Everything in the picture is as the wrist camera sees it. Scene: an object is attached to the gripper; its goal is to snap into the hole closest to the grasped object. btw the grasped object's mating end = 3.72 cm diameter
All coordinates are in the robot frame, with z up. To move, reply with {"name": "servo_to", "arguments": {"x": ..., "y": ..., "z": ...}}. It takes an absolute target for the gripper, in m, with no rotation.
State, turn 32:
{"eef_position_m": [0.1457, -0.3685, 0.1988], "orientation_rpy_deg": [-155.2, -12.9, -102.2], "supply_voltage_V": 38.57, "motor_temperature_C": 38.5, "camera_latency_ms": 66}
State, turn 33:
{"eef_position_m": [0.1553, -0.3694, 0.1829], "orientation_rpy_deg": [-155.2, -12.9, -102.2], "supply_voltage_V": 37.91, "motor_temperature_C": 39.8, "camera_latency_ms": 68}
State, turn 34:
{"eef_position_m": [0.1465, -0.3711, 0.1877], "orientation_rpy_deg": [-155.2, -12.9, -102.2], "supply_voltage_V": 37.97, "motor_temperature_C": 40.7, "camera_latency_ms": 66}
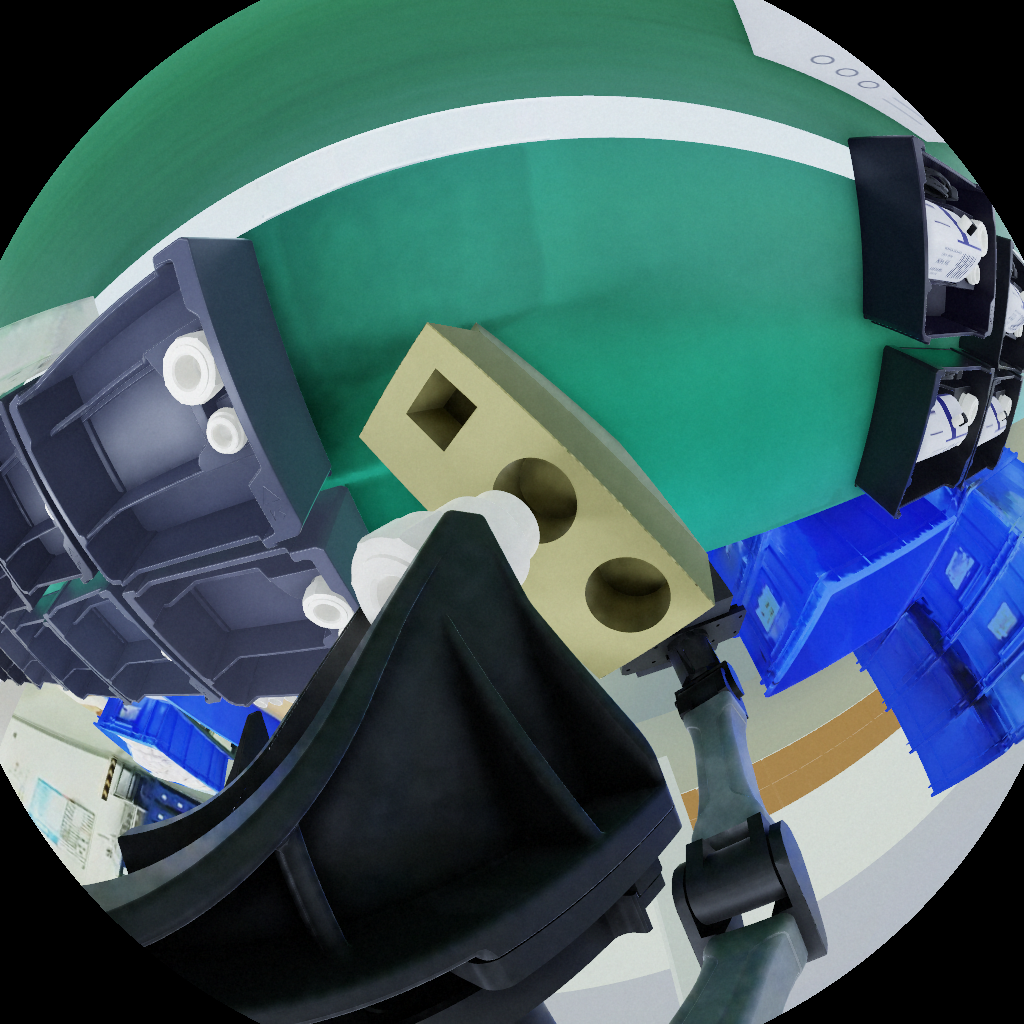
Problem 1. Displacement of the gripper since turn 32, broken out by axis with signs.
[0.0008, -0.0026, -0.0111]

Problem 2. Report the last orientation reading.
[-155.2, -12.9, -102.2]
